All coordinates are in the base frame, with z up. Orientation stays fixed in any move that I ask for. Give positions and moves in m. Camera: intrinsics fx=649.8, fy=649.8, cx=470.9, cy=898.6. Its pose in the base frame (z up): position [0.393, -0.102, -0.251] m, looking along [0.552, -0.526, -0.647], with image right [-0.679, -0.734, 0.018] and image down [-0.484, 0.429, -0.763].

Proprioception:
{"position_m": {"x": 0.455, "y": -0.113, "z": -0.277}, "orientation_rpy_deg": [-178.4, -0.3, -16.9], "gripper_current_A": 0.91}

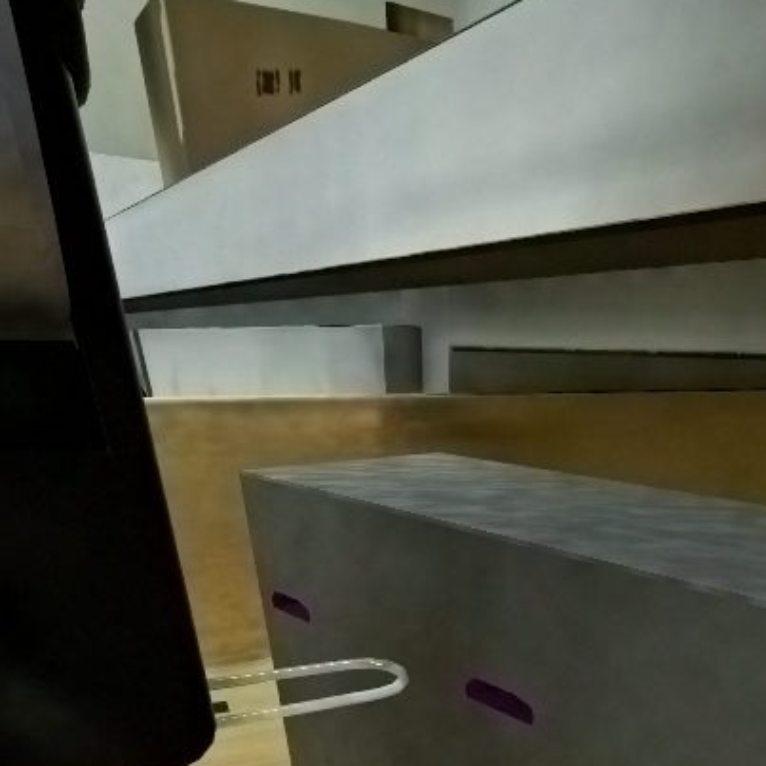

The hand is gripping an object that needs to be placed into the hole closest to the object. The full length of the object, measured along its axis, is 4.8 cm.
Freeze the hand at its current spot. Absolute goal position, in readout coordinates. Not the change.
{"x": 0.455, "y": -0.113, "z": -0.277}
